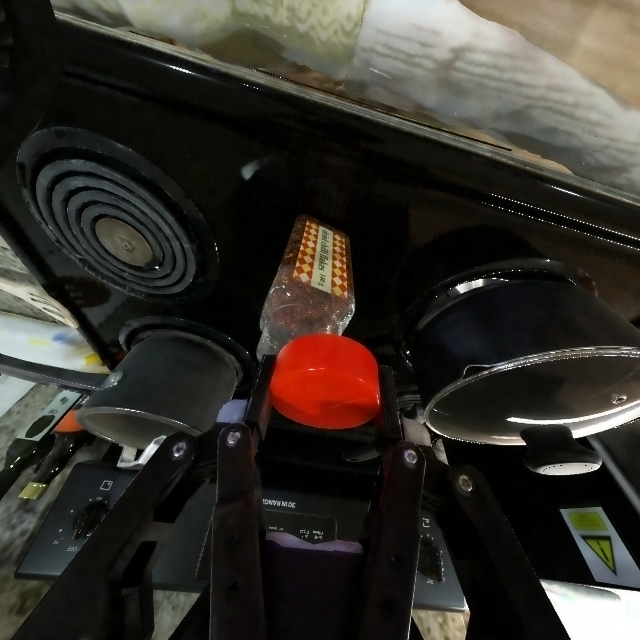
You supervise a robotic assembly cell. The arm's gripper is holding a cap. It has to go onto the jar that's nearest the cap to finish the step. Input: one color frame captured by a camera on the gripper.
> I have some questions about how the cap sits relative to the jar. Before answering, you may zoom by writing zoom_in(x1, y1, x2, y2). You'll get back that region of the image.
zoom_in(230, 230, 480, 480)
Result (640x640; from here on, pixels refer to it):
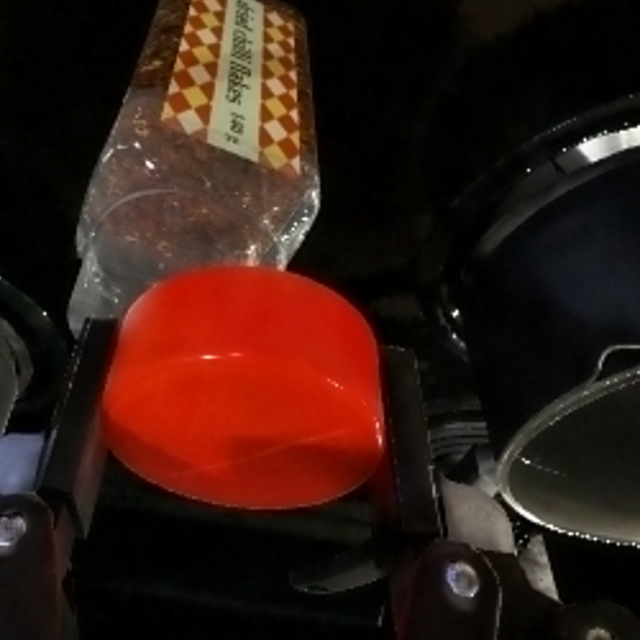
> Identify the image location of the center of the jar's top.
(173, 333)
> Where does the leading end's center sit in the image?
(246, 354)
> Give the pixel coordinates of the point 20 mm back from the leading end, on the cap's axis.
(238, 438)
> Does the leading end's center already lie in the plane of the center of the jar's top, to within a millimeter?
No
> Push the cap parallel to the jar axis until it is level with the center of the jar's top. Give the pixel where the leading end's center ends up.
(248, 327)
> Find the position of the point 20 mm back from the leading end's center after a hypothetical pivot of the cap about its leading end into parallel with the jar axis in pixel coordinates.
(241, 441)
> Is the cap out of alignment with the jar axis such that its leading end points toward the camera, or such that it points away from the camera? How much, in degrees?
Away, 3.9 degrees
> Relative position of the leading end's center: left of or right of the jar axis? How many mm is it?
Right, 17.0 mm
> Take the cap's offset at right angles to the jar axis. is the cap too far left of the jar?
no
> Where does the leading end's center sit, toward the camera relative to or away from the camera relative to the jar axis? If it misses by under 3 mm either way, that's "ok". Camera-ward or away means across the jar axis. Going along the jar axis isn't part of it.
Toward
